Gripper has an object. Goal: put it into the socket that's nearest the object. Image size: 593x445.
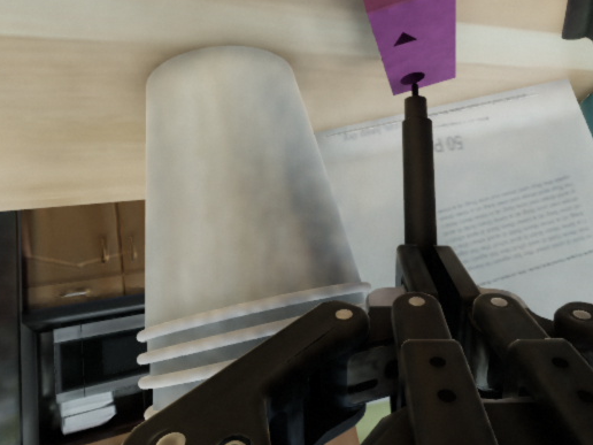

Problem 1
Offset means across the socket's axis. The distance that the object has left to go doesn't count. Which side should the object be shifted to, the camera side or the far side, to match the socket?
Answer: The camera side, 2.0 mm.

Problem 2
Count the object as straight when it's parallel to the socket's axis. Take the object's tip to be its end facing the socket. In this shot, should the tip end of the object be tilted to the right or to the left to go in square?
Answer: It should be tilted to the left.
